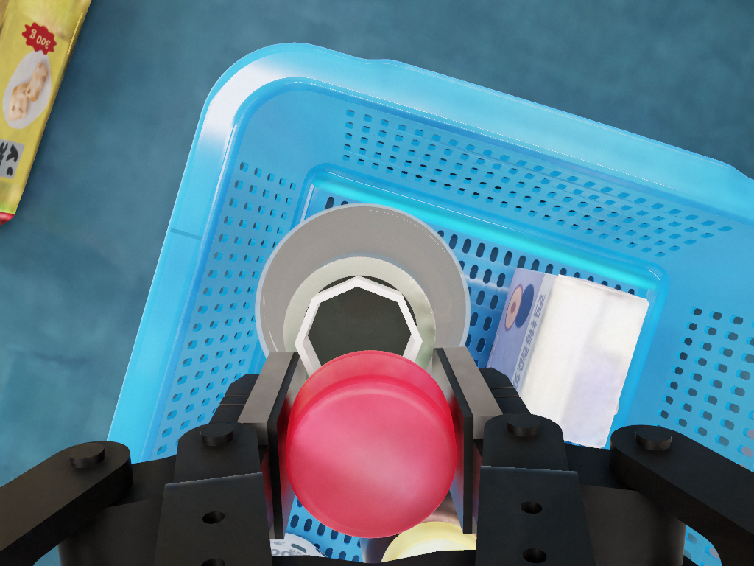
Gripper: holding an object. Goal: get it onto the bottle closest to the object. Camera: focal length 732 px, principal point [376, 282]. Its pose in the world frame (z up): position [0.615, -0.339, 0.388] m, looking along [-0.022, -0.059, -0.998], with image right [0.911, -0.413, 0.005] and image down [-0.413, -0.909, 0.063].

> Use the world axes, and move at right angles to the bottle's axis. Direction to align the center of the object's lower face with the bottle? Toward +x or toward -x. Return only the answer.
+x
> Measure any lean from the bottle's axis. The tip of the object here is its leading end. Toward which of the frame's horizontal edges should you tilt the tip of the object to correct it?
Toward the bottom edge
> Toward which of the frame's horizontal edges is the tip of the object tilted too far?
Toward the top edge
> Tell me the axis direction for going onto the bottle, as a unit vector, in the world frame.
[0.00, 0.00, -1.00]
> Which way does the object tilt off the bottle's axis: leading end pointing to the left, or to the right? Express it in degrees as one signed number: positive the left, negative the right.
1
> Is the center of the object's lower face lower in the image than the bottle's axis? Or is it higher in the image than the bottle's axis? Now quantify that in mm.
15.2 mm lower
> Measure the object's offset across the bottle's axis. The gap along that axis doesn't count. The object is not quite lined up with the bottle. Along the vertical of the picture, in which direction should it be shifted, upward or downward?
Upward
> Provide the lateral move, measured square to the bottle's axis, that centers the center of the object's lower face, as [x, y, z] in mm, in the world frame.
[4.1, 14.9, 0.0]
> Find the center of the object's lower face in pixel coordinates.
[370, 428]
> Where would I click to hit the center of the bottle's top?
[358, 342]
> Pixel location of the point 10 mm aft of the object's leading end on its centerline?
[371, 449]
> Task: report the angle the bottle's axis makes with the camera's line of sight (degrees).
8
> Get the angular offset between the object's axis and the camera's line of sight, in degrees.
21
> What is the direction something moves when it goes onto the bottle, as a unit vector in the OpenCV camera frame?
[0.00, -0.06, 1.00]
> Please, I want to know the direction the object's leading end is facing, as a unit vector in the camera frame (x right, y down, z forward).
[-0.02, -0.17, 0.99]
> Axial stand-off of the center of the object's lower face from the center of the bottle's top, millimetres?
Unclear when looking along the axis: roughly 3 to 19 mm. A look from the side would help.
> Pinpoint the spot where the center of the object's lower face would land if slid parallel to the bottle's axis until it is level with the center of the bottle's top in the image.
[370, 418]
